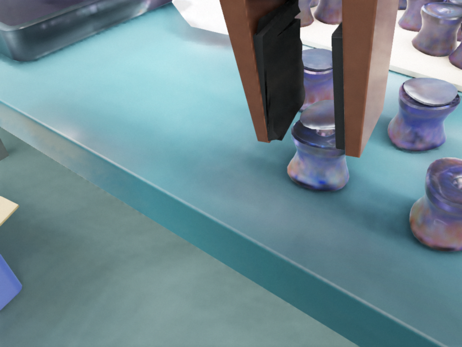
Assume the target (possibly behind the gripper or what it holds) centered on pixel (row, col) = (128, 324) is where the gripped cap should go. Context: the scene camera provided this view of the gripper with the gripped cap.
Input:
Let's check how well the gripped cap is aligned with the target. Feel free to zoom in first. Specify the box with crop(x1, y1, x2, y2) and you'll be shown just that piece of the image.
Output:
crop(260, 70, 390, 200)
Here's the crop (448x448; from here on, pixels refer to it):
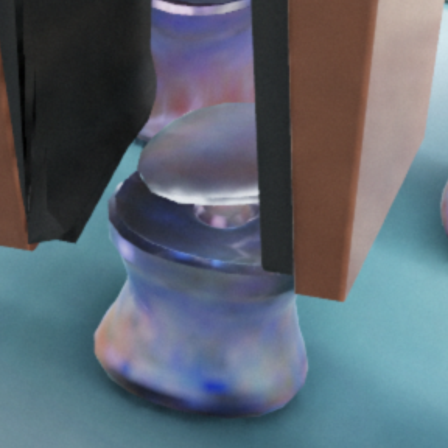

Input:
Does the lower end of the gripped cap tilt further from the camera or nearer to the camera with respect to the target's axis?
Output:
nearer

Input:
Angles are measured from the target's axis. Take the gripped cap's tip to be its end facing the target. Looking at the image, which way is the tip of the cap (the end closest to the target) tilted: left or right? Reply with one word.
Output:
right

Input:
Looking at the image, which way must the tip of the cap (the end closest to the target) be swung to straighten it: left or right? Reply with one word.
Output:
left

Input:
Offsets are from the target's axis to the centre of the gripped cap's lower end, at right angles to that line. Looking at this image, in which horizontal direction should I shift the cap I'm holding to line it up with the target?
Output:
To the left.

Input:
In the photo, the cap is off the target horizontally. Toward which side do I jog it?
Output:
The left side
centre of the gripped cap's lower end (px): (236, 158)
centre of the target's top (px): (223, 201)
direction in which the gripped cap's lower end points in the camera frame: [0.15, 0.80, 0.58]
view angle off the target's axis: 54 deg
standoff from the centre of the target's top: 5.4 mm
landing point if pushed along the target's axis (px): (230, 201)
